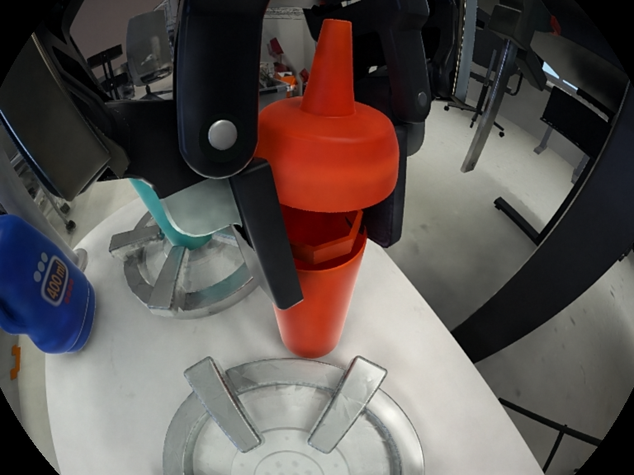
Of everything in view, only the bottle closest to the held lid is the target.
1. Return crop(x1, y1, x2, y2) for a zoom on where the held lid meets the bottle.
crop(150, 0, 510, 360)
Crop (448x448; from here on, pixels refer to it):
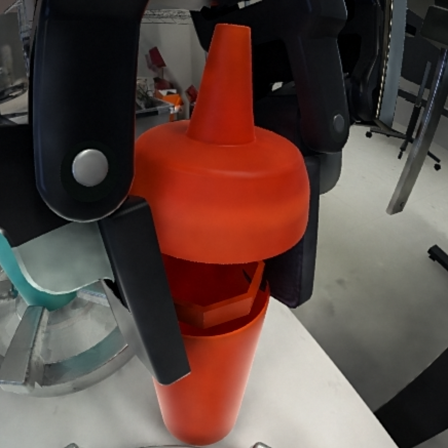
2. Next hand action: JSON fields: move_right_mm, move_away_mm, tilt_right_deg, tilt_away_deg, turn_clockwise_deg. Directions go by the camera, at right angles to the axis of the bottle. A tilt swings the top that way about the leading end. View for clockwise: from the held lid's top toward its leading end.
{"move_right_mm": -1.8, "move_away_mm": 3.1, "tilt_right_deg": -2, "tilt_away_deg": 0, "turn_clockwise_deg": 0}
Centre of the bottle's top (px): [203, 262]
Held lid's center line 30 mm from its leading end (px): [229, 38]
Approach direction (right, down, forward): [-0.03, 0.66, 0.75]
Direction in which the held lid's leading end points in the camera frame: [-0.06, 0.65, 0.76]
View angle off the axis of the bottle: 47°
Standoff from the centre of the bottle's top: 18 mm
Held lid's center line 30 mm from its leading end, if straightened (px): [222, 38]
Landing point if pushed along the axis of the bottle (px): [210, 272]
